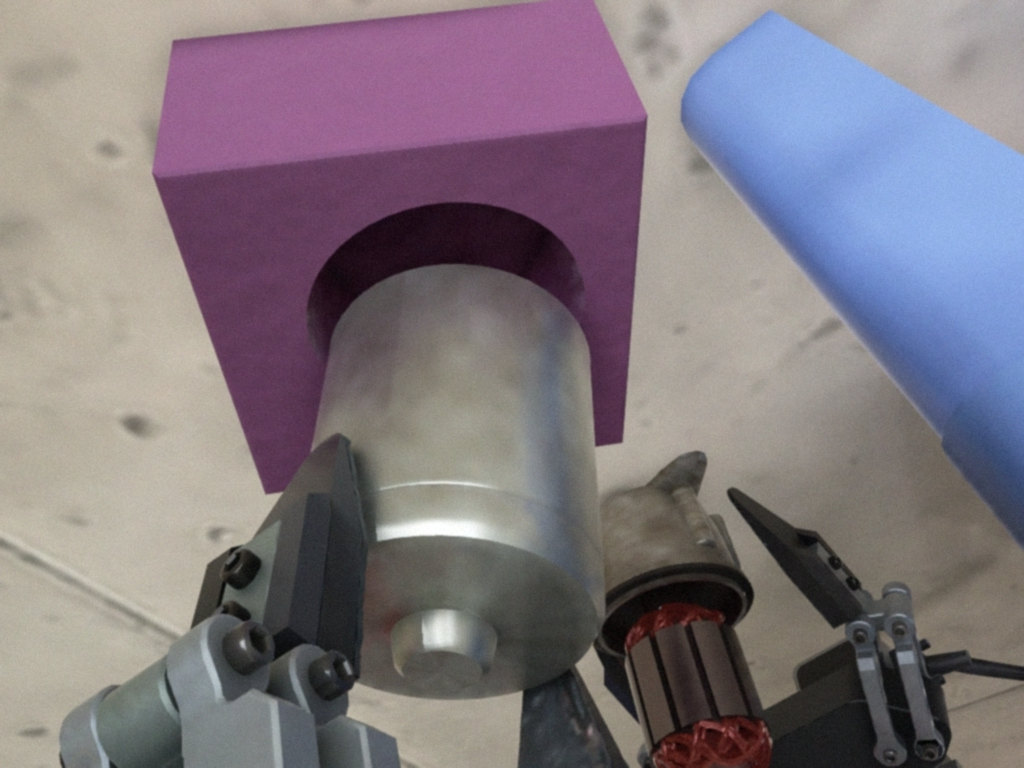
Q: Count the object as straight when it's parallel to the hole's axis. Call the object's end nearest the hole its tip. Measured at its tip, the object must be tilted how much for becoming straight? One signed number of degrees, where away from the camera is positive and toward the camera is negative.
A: -2°
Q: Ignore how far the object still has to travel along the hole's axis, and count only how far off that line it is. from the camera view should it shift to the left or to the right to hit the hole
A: to the left
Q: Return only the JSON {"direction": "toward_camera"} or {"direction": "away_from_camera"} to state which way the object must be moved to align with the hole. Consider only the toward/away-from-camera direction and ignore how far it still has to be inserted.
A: {"direction": "toward_camera"}
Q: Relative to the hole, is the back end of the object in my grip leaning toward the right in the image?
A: No
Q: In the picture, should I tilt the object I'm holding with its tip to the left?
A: Yes
